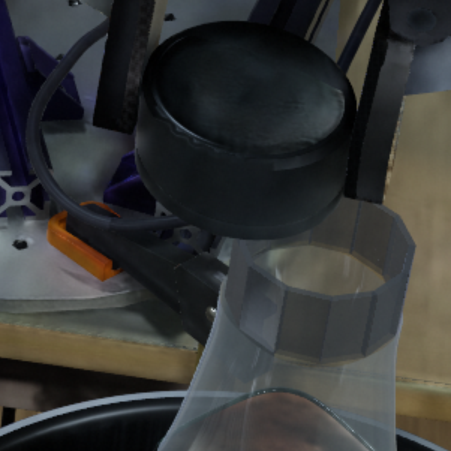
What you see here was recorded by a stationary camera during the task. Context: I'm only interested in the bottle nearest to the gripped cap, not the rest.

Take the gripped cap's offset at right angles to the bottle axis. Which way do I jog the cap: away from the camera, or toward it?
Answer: away
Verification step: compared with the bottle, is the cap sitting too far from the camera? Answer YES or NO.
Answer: NO
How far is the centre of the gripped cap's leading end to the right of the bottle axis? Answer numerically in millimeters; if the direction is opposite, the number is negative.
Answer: -17.9
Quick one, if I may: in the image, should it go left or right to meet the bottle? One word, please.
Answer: right
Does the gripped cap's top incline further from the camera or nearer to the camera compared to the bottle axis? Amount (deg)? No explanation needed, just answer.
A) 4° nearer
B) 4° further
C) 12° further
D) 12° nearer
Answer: A
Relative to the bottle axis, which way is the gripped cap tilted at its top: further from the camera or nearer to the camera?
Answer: nearer
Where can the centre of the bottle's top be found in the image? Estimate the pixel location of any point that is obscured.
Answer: (325, 239)
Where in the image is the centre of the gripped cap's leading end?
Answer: (240, 166)
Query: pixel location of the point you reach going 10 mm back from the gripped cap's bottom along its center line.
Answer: (246, 126)
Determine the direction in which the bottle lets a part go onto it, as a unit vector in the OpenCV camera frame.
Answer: [-0.13, 0.77, 0.62]
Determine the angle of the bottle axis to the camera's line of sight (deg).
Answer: 51
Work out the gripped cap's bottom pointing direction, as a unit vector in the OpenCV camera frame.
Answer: [-0.13, 0.72, 0.68]
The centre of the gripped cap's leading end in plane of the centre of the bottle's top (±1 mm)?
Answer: no
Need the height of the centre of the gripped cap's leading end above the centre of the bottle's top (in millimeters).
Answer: 17.7
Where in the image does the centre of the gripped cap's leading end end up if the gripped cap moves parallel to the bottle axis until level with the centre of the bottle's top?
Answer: (228, 240)
